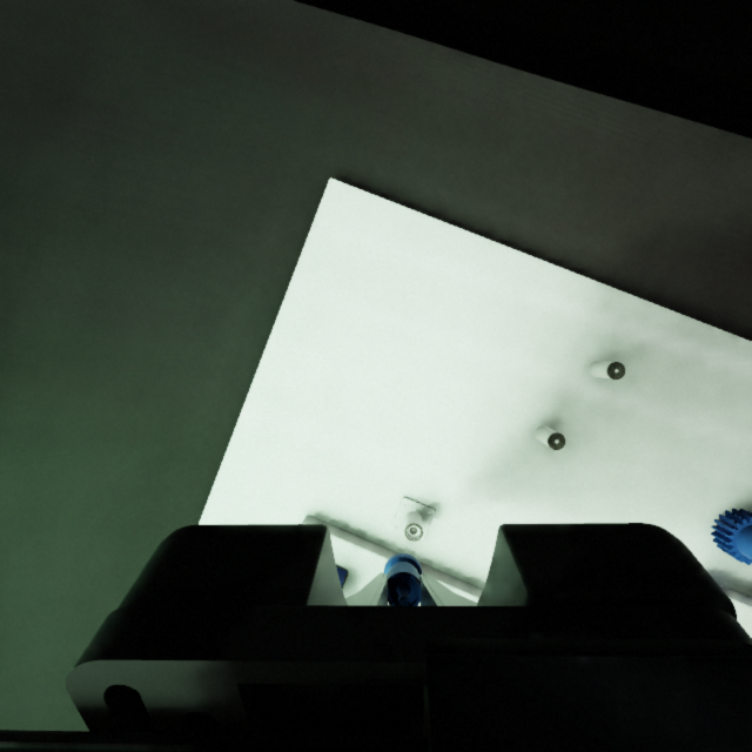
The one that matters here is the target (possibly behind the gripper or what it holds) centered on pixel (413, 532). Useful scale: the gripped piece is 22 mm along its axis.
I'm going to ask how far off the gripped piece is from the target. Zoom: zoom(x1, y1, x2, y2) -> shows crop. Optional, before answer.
zoom(300, 450, 450, 600)
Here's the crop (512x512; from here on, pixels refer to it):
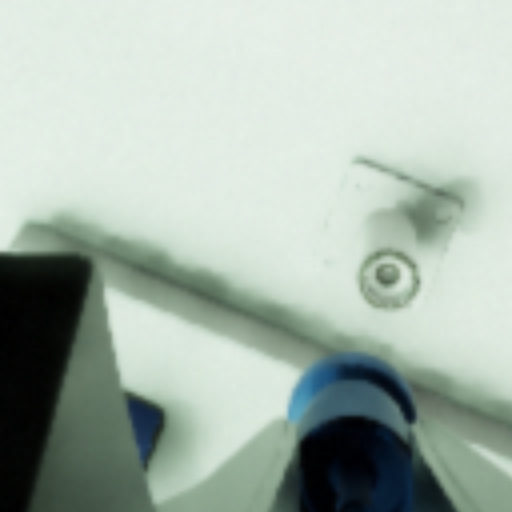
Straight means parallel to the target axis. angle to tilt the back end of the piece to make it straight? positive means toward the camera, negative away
-4°
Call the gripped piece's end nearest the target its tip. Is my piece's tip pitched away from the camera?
Yes.
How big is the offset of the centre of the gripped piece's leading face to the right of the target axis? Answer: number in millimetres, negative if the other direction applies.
-5
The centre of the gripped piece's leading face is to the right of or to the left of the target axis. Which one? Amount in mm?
Left, 5 mm
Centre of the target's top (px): [388, 281]
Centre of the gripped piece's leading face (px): [352, 413]
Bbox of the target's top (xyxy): [357, 251, 419, 311]
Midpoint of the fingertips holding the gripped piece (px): [347, 453]
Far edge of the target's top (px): [389, 312]
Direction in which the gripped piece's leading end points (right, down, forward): [0.05, 0.00, 1.00]
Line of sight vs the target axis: 24°
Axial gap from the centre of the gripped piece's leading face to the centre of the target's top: 33 mm
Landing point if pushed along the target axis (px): [354, 284]
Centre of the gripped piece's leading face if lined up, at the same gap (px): [394, 410]
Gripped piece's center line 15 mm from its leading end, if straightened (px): [351, 491]
